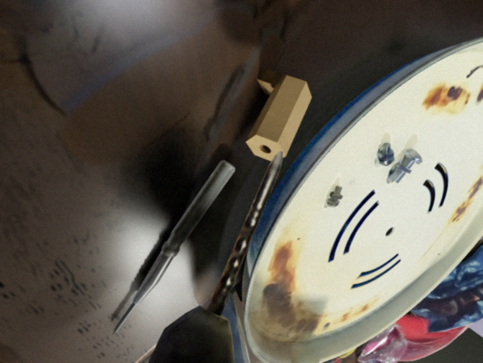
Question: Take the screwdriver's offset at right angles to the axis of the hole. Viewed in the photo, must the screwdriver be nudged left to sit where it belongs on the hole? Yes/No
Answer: Yes

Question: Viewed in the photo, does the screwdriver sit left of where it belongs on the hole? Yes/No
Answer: No

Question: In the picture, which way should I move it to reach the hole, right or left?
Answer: left

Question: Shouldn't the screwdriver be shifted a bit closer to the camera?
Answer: No

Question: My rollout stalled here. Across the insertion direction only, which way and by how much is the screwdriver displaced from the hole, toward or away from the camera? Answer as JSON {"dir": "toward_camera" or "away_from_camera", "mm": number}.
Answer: {"dir": "toward_camera", "mm": 9.4}
